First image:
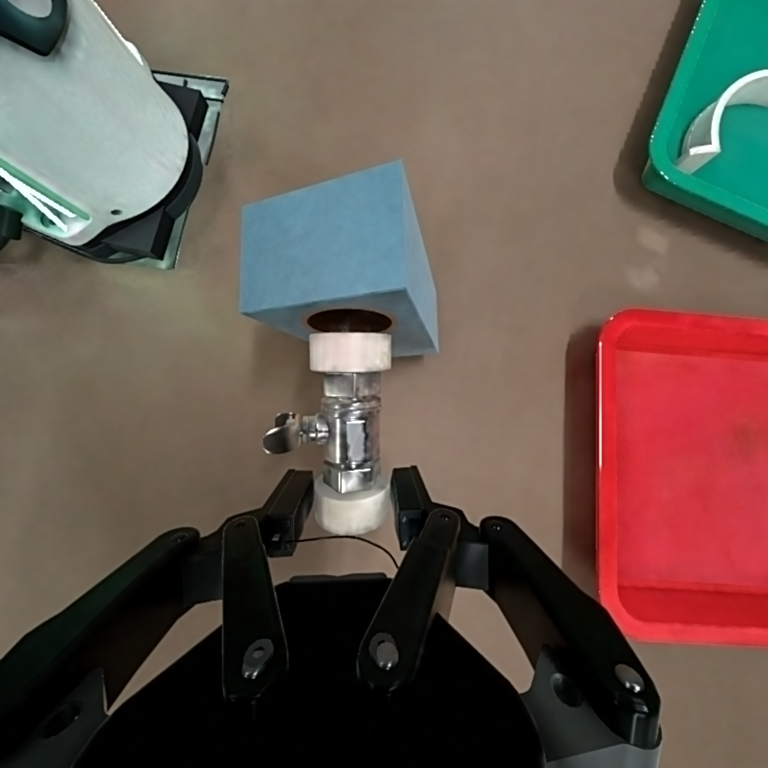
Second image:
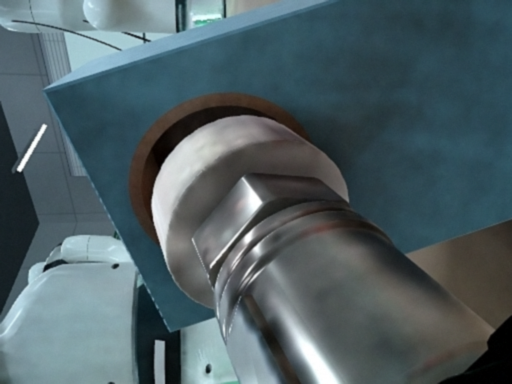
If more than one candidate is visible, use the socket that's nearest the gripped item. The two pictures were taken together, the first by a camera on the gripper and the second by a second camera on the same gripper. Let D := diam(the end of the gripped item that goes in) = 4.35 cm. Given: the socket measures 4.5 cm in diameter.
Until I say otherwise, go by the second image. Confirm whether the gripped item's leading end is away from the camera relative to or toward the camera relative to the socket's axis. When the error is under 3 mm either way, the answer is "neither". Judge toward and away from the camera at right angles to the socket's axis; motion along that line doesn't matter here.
neither
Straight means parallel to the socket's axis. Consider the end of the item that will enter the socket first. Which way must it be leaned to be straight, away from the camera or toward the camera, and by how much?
Away from the camera, 4°
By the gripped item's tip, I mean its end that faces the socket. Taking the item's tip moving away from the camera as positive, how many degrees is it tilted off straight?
-4°
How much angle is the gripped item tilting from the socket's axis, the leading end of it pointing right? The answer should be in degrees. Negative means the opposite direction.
-12
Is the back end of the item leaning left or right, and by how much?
Right, 12°
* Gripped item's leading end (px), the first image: (350, 335)
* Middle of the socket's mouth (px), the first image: (350, 324)
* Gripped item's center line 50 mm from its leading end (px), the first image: (352, 424)
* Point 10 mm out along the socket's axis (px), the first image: (350, 342)
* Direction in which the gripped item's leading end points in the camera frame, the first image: [0.00, -0.99, -0.12]
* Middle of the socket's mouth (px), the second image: (227, 188)
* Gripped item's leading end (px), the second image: (237, 197)
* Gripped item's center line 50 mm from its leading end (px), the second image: (344, 341)
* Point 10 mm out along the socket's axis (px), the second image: (231, 205)
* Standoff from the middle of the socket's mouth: 5.6 mm
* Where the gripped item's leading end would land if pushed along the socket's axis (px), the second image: (235, 188)
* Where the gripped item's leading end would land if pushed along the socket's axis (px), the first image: (350, 325)
